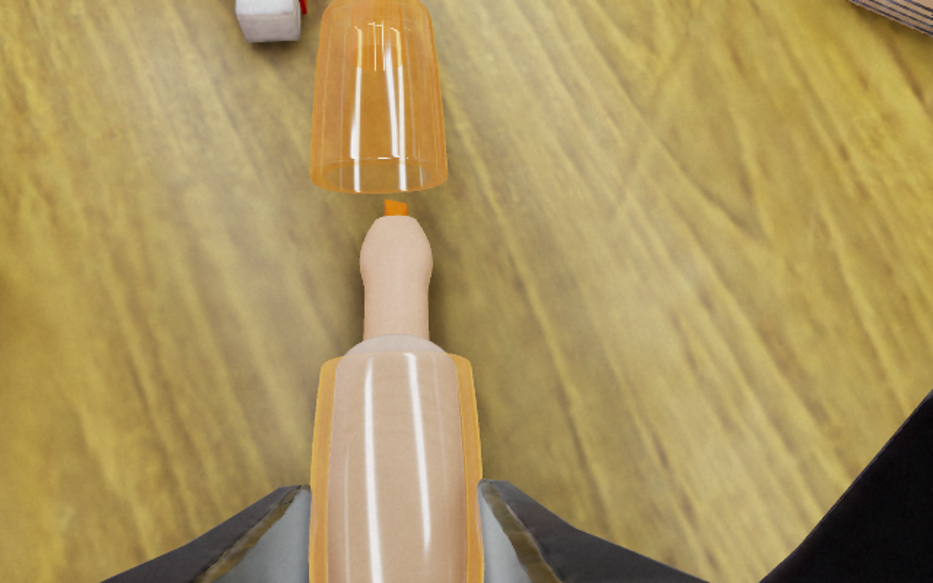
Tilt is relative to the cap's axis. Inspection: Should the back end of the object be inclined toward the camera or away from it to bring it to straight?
The back end should be inclined 9.7° away from the camera.

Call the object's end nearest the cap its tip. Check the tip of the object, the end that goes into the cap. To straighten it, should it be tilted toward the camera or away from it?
Toward the camera

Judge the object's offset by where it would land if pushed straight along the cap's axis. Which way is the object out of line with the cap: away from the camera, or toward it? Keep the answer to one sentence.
It is out of line away from the camera.

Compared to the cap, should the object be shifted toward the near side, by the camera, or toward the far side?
Toward the near side, 4.0 mm.

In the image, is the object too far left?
No

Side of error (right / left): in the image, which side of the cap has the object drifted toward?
Right

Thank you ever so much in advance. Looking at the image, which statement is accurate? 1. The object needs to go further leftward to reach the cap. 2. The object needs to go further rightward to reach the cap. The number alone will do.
1
